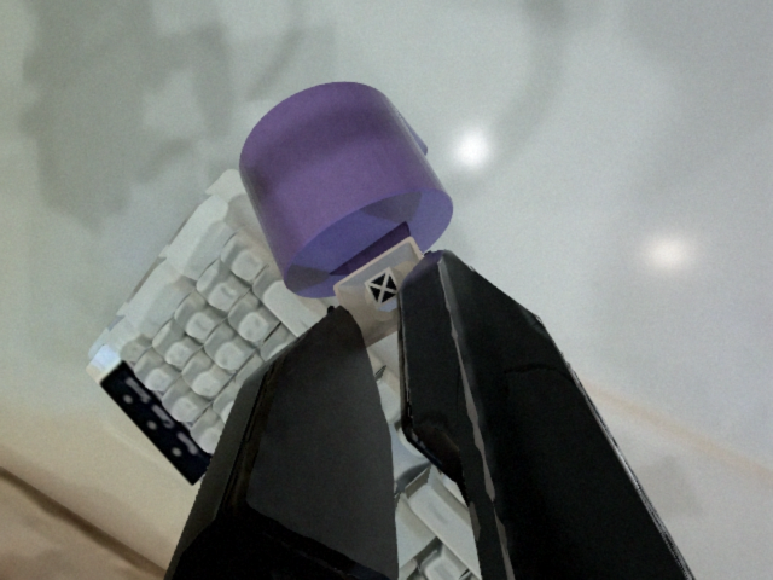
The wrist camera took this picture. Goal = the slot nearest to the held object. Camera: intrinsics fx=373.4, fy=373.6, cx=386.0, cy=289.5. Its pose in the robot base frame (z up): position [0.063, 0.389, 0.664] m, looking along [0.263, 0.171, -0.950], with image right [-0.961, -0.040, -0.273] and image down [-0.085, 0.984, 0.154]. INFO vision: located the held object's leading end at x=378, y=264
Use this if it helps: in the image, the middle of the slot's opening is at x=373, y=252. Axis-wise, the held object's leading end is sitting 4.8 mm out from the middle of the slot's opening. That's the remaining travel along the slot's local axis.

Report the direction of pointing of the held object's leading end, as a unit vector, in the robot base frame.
[0.54, -0.78, -0.32]

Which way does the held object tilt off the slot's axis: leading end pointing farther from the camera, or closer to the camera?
Farther

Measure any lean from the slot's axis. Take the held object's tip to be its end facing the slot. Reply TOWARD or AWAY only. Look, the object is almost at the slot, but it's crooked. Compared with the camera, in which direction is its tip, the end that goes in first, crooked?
AWAY

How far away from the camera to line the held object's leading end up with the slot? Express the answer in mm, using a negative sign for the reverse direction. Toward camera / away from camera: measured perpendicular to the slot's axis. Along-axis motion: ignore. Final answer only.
2.9

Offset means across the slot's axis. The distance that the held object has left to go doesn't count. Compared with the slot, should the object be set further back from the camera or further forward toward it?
Further back

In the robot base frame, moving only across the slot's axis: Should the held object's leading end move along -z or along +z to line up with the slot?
-z

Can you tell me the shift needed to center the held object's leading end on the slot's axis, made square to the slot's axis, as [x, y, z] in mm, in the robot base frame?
[0.0, 1.0, -2.8]

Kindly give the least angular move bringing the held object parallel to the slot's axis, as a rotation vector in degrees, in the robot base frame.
[-2, -2, 1]

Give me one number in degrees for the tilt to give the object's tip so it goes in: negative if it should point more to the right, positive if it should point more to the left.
+2.1°
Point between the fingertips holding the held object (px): x=385, y=288
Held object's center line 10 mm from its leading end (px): x=394, y=300
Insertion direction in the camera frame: [-0.43, -0.85, 0.29]
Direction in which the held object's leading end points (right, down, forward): [-0.40, -0.86, 0.32]
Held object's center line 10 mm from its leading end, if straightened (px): x=395, y=299
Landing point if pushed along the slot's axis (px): x=369, y=249
